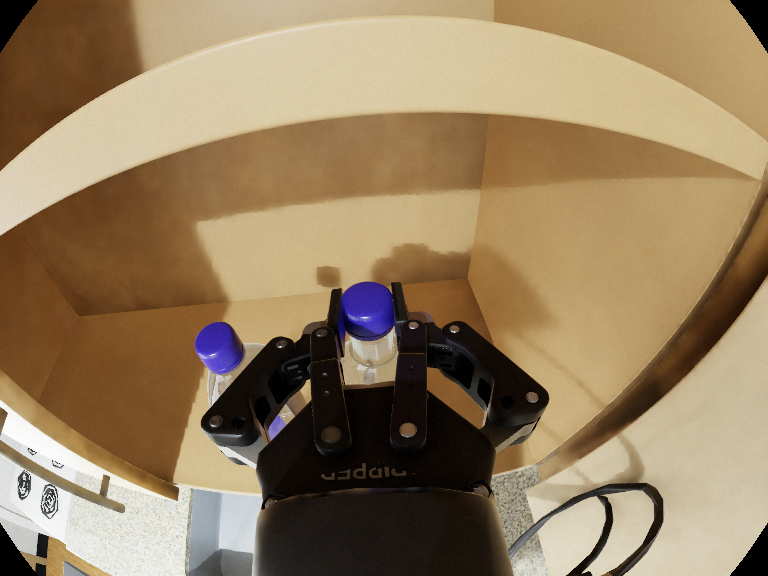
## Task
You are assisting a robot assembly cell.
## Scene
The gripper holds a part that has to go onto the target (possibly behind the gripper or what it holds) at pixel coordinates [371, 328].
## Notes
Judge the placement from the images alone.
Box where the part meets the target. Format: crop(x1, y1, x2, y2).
crop(320, 290, 420, 390)
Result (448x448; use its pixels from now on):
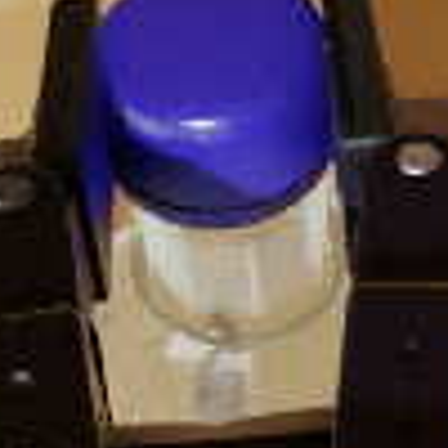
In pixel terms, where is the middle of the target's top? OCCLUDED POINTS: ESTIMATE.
x=229, y=172
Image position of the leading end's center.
x=220, y=137
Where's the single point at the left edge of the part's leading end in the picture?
x=105, y=151
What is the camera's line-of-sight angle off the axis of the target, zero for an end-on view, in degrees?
39 deg
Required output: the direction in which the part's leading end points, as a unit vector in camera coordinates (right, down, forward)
[0.05, 0.73, 0.68]
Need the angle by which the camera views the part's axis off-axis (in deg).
41 deg
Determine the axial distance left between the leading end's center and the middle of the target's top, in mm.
1.9 mm
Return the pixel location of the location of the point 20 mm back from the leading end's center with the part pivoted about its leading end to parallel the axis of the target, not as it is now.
x=207, y=31
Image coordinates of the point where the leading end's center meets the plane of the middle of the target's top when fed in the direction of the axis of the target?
x=221, y=146
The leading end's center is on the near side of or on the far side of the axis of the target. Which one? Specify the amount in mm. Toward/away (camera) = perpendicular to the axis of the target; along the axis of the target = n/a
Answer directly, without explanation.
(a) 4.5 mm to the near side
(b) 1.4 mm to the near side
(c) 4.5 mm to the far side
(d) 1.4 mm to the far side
c
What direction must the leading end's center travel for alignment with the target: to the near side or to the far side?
Near side
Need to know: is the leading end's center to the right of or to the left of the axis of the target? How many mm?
Left, 0.6 mm
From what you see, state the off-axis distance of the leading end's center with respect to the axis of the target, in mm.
4.6 mm
